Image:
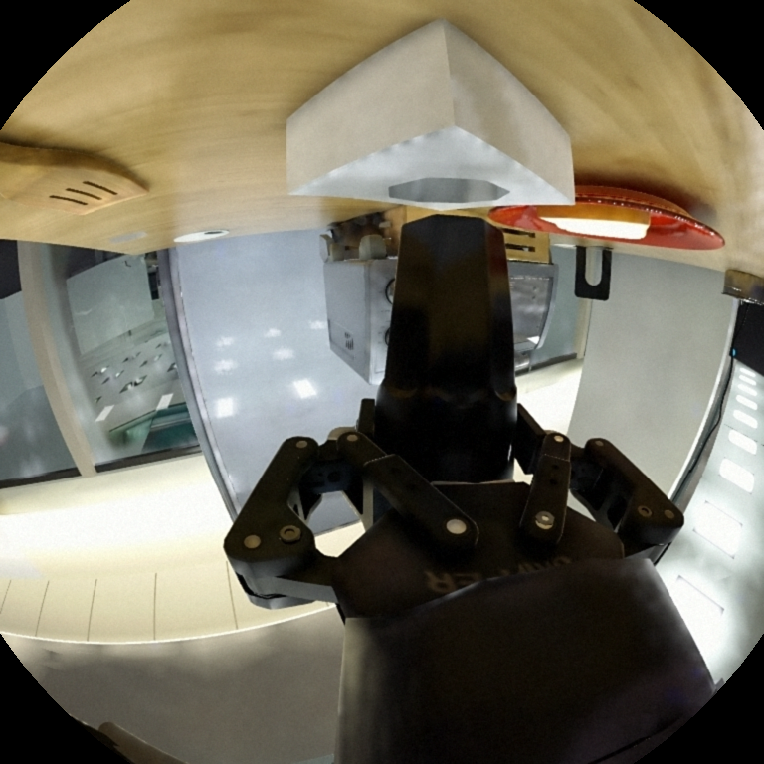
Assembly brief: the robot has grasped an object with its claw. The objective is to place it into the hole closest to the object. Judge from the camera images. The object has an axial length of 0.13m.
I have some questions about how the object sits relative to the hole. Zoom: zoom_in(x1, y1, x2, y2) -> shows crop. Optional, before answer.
zoom_in(200, 70, 640, 510)
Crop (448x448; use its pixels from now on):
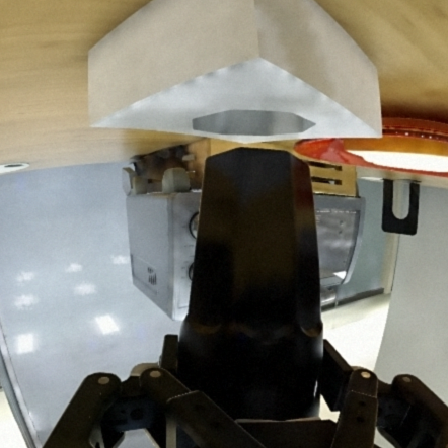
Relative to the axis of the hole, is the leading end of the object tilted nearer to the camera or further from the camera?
further
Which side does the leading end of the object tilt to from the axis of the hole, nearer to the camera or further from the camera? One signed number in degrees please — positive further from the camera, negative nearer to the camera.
+16
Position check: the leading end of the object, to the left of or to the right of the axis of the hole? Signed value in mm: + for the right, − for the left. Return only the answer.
+1
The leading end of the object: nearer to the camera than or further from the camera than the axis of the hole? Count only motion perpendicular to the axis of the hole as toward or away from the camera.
further
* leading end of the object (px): (255, 166)
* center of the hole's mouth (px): (251, 124)
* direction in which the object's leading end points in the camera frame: [0.03, -0.99, -0.12]
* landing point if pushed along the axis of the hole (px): (254, 128)
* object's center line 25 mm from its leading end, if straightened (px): (255, 214)
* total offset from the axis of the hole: 10 mm
